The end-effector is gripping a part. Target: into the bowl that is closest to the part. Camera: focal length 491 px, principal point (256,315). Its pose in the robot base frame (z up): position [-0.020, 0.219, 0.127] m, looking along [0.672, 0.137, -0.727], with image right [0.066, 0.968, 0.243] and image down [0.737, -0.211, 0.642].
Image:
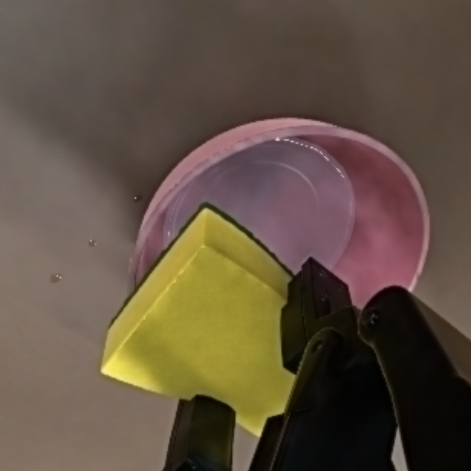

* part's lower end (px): (253,321)
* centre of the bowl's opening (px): (286,282)
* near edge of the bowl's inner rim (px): (237,150)
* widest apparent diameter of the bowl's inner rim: 302 px
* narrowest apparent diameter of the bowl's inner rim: 229 px
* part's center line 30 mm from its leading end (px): (260,371)
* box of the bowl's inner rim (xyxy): [137, 136, 424, 383]
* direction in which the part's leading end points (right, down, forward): [-0.09, -0.63, 0.77]
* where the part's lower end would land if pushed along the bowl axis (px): (247,305)
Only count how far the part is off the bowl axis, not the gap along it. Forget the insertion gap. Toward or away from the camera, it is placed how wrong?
Too far away from the camera
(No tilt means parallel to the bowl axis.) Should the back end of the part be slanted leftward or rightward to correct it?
It should be slanted rightward.
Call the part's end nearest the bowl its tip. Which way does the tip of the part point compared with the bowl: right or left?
Right
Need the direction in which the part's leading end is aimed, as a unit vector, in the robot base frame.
[0.04, 0.15, -0.99]
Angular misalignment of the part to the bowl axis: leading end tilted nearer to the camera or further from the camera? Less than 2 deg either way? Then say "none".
further
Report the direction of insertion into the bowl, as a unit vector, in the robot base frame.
[0.00, 0.00, -1.00]
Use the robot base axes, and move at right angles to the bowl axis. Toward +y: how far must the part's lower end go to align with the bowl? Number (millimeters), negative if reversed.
+18.2
